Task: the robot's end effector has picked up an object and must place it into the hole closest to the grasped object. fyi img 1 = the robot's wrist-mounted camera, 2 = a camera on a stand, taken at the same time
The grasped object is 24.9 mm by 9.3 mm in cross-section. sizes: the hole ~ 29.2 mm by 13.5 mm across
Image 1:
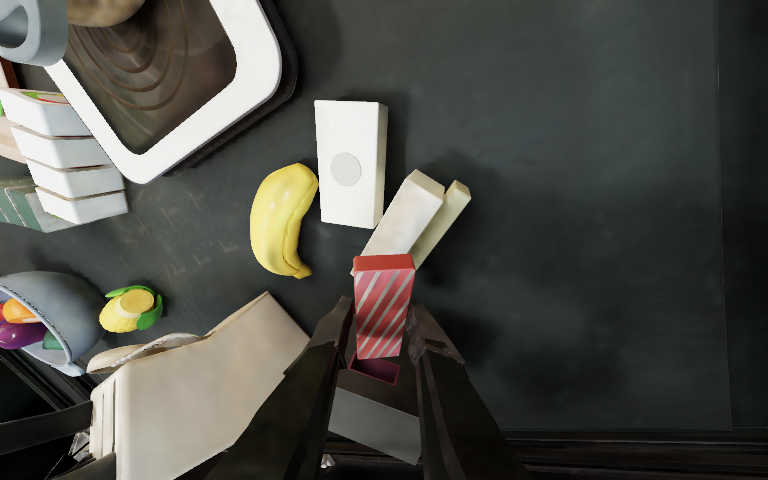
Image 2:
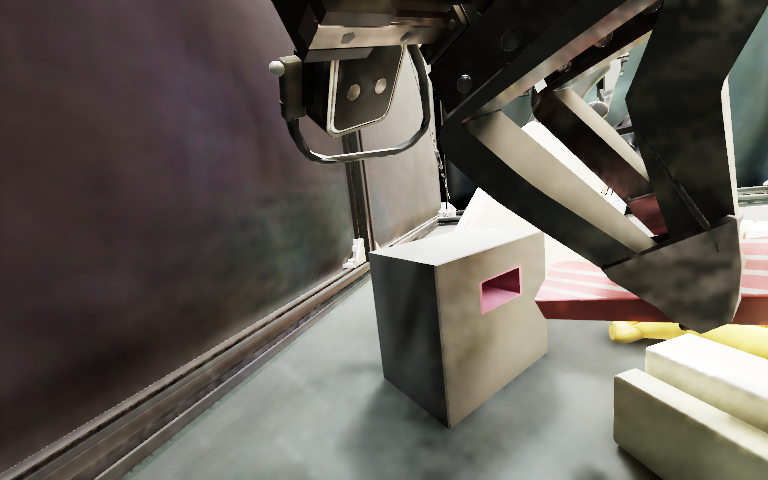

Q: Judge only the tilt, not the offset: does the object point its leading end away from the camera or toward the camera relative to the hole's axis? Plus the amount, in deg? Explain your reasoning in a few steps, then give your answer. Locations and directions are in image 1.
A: If it were straight, the object would be seen about 40° from end-on
It's seen about 26° from end-on
Its back end leans 40 - 26 = 14° toward the camera, so its leading end points away from the camera
Answer: Away, 14 degrees
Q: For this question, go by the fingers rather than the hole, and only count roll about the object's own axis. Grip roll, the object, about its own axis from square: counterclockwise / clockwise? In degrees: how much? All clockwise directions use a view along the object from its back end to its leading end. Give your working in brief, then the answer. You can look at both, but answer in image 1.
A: Across its leading end, its midline runs from (357, 352) to (398, 348)
Square in the fingers, that would run from (357, 349) to (398, 351)
So it's rolled about 8° counterclockwise
Answer: Counterclockwise, 8 degrees
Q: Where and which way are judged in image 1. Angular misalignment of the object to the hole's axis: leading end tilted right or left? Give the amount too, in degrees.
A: Right, 4 degrees
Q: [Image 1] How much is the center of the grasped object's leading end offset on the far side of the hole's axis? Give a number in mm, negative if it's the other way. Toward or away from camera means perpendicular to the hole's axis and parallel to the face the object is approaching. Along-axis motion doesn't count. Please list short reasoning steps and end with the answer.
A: Image 1: leading end at (377, 350), hole at (374, 367)
Image 2: leading end at (548, 289), hole at (502, 288)
Let g be the gap along the axis, d the offset away from image 1's camera, and s the offset to the right in image 1
s ≈ 0.0 mm
In image 1 it looks 9.1 mm out along the axis: 0.6 g + 0.8 d = 9.1
In image 2 it looks 16.7 mm out along the axis: 0.85 g + 0.26 d - 0.46 s = 16.7
Solving: g = 21.0 mm, d = -4.4 mm
Answer: -4.4
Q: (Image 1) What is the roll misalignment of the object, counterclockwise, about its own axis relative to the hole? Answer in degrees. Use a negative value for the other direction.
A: 23
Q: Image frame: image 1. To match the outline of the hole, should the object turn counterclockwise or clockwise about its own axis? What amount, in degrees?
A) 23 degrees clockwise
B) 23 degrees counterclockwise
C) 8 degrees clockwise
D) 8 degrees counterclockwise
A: A
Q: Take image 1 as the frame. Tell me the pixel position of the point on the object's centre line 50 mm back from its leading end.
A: (381, 299)
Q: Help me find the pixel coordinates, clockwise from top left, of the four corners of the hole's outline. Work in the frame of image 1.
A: (357, 351), (397, 365), (393, 384), (349, 368)
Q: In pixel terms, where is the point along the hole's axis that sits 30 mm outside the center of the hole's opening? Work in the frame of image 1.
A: (381, 334)
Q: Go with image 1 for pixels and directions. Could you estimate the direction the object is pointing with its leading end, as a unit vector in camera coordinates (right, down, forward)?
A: [-0.05, 0.77, 0.64]
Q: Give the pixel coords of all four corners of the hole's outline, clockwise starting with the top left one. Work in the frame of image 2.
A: (481, 283), (519, 267), (520, 293), (483, 312)
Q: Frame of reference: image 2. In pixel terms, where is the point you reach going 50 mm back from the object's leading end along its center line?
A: (742, 279)
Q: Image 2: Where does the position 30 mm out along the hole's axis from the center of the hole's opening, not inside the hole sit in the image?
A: (573, 304)
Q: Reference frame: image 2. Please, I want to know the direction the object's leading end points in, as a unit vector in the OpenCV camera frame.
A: [-0.55, 0.19, 0.81]
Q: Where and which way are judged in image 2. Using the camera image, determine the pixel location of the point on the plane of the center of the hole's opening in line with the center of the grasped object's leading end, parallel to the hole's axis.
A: (501, 280)
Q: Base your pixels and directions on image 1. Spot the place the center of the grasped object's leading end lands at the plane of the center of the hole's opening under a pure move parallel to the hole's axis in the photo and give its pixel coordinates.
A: (373, 372)
